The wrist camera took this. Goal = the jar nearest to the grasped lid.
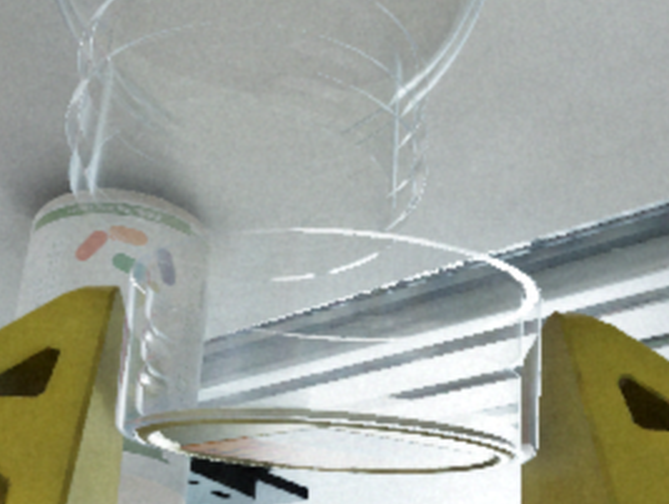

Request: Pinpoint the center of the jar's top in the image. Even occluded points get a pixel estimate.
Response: (241, 202)
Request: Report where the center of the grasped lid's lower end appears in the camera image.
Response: (333, 293)
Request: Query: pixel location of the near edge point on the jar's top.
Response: (241, 97)
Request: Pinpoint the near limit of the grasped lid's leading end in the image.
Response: (350, 228)
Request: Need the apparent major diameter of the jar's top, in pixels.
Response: 347 px
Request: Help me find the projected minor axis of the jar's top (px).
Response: 181 px
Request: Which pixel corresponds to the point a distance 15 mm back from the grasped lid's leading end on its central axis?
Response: (323, 449)
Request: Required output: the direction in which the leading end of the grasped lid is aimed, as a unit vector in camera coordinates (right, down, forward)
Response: [0.07, -0.97, 0.22]
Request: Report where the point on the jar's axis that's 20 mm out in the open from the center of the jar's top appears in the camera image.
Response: (221, 395)
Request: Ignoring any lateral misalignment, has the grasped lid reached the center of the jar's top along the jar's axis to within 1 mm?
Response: no
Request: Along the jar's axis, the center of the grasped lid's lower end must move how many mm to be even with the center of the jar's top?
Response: 7.9 mm
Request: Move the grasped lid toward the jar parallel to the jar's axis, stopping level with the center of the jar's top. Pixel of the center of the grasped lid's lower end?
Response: (338, 222)
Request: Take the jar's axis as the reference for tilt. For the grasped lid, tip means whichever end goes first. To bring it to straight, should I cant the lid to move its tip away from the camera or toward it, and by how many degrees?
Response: Tip away from the camera, 11°
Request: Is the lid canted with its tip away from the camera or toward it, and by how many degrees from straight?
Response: Tip toward the camera, 11°
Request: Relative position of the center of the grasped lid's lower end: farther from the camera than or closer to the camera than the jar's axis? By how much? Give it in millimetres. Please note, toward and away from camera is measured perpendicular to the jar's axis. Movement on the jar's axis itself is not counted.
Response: farther, 2.1 mm
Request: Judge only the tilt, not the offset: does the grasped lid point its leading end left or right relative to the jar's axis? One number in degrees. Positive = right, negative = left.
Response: -1
